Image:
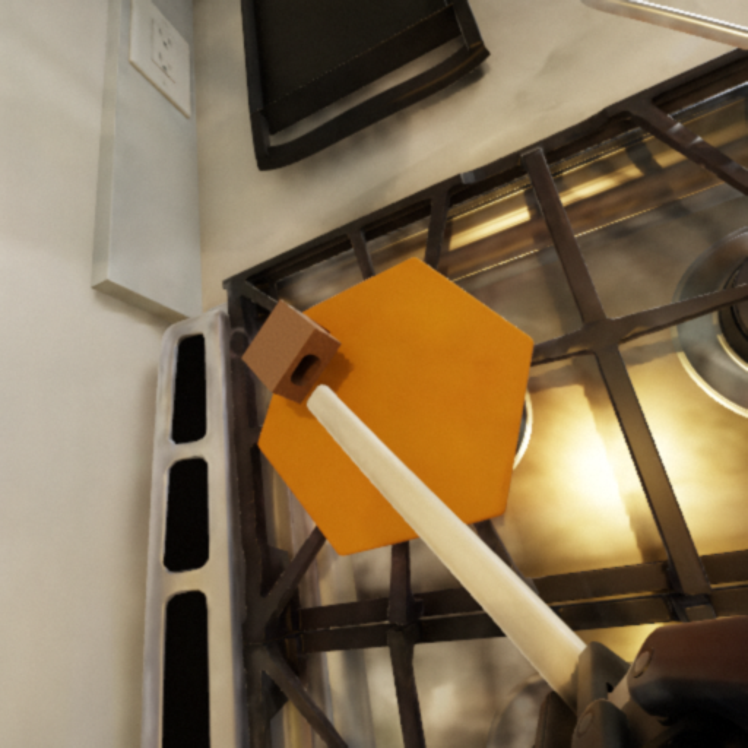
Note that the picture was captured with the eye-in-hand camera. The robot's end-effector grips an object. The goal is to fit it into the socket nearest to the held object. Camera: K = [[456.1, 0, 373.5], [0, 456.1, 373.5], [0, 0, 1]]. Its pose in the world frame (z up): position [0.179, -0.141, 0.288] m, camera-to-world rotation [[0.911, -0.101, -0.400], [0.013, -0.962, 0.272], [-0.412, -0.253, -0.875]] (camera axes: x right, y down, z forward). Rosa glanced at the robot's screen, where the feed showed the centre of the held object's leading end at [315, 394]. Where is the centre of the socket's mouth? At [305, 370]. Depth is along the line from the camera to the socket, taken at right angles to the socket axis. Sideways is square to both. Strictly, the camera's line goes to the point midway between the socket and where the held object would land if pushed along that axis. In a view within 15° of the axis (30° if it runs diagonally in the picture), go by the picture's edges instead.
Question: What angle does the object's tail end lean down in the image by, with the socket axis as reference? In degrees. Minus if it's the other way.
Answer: 1
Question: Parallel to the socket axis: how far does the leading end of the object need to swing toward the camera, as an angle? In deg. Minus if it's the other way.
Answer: 1
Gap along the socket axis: 19.9 mm
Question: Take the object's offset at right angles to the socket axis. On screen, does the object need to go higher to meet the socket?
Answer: Yes
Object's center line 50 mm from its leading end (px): [366, 449]
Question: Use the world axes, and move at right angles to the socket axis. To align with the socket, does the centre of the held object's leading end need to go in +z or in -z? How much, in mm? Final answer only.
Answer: -z, 1.4 mm
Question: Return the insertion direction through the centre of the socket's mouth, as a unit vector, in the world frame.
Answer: [-0.75, 0.62, -0.24]
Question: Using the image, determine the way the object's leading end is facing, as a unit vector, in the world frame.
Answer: [-0.73, 0.63, -0.26]
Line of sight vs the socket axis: 41°
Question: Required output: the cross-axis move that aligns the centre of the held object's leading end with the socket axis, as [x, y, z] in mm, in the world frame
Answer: [3.8, 4.0, -1.4]
